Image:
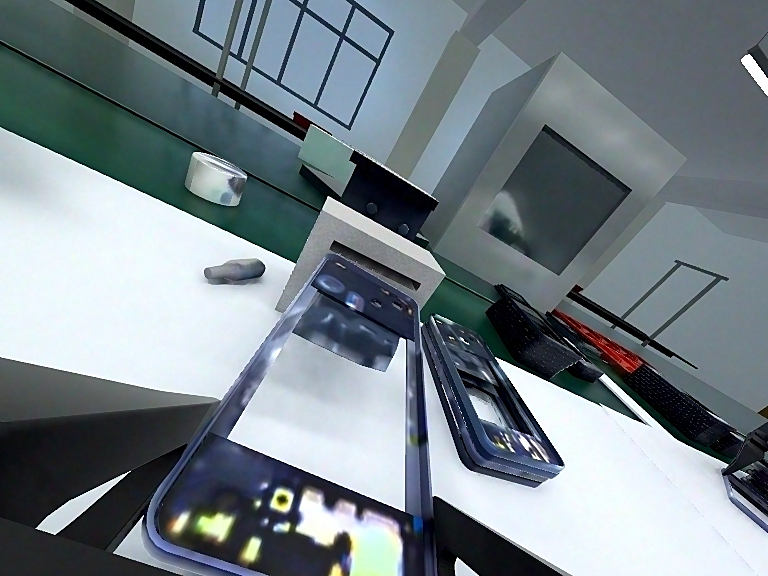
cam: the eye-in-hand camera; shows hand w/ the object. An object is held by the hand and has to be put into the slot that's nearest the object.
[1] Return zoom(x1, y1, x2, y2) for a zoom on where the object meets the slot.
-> zoom(270, 106, 740, 576)
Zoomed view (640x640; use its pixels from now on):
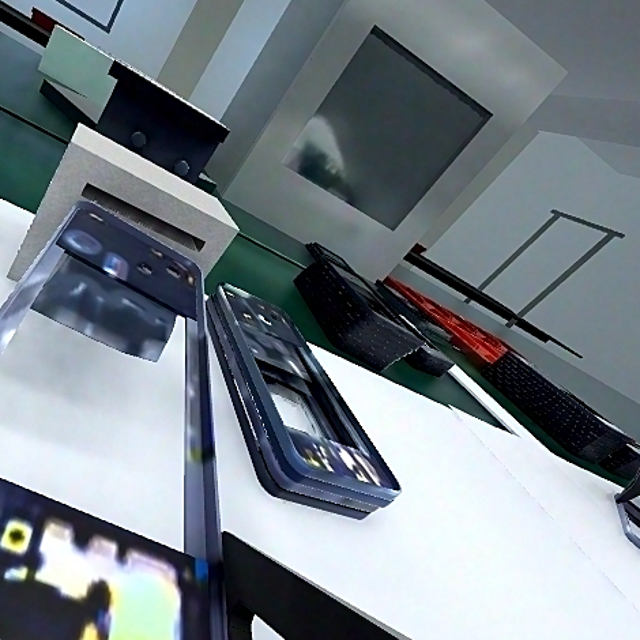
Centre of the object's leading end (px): x=141, y=236
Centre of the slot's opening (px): x=146, y=219
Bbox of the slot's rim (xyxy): [80, 182, 206, 253]
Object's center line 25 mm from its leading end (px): x=135, y=258
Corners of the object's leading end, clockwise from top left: x=88, y=199, x=196, y=262, x=189, y=270, x=82, y=209
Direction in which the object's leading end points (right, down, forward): [0.07, -0.46, 0.88]
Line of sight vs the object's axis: 27°
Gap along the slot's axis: 13 mm
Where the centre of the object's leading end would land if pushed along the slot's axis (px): x=139, y=226

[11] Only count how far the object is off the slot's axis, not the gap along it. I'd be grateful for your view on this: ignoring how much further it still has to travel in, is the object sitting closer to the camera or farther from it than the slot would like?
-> farther

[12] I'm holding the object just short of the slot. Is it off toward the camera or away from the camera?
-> It's off away from the camera.

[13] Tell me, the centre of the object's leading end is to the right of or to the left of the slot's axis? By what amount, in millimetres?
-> 5 mm left

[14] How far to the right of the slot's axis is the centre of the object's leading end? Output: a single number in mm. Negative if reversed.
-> -5

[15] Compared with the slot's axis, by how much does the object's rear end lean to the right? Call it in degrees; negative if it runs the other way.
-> -10

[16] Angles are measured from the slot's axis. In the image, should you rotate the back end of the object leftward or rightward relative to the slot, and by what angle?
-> Rightward, 10°
